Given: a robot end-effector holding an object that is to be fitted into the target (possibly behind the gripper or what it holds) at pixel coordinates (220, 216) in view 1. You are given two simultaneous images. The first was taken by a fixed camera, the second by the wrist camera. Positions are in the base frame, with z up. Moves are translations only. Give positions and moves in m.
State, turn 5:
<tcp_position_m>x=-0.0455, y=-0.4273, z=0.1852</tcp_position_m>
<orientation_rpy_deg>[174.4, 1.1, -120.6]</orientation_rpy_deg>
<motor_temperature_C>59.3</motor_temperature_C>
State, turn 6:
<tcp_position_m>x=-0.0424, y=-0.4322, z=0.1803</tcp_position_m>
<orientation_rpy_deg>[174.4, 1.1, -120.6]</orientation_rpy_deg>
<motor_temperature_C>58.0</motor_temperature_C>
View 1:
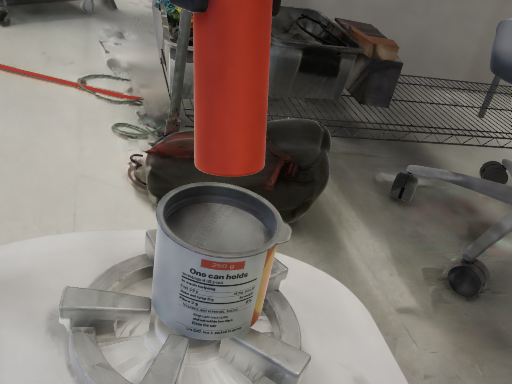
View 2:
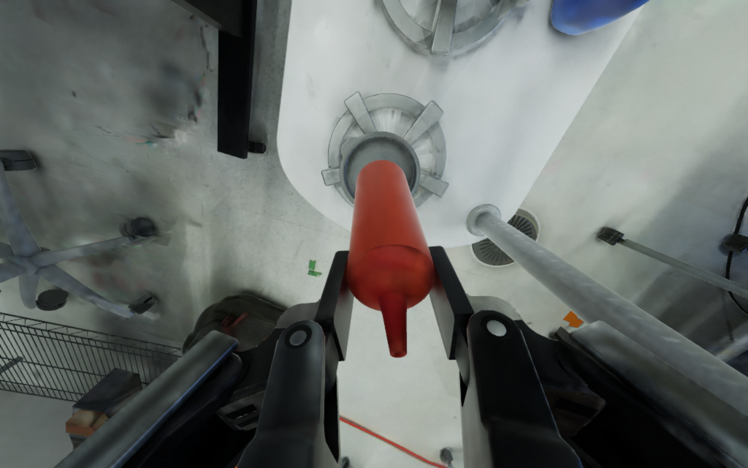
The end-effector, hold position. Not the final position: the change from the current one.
x=0.0000, y=0.0000, z=0.0000
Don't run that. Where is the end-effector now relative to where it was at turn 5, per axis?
x=0.0031, y=-0.0049, z=-0.0049
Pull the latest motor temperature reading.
58.0 C
